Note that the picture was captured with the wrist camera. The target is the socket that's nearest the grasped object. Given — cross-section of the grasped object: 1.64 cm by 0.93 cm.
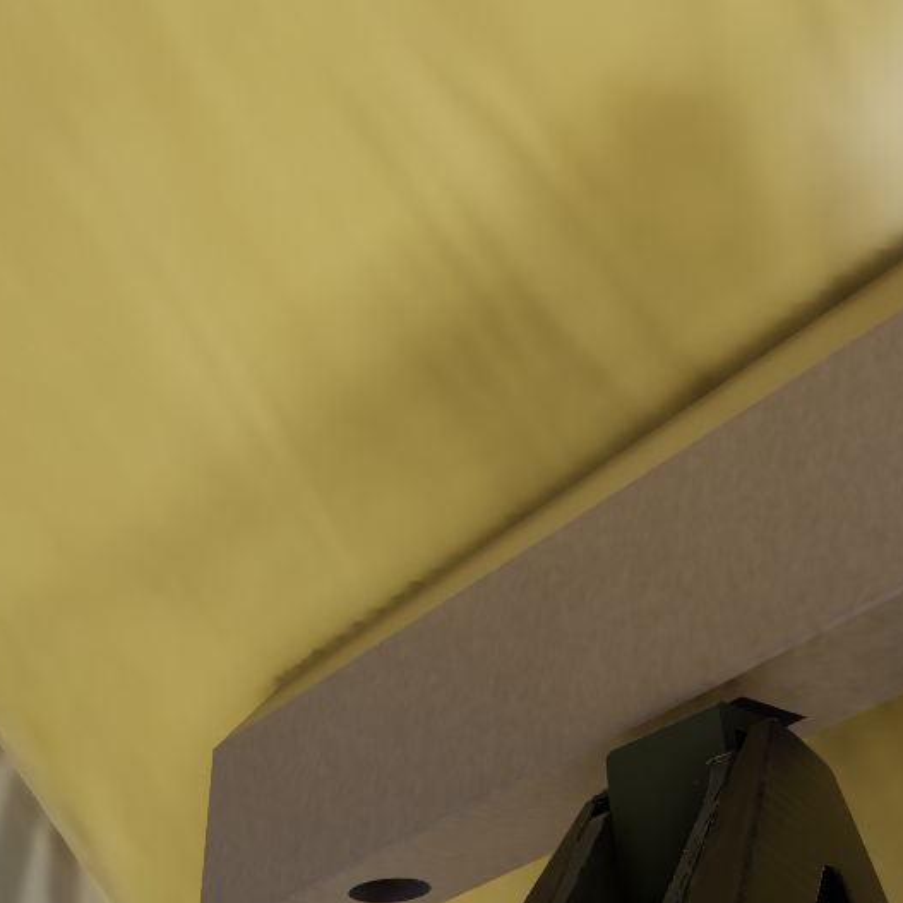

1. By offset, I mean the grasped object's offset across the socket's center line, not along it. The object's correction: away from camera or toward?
Away from the camera.
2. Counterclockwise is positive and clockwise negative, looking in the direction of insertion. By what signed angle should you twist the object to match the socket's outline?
+5.4°
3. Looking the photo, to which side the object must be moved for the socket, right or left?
Right
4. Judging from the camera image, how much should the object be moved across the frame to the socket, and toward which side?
3 mm toward the right
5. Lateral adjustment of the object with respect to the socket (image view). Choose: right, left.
Right
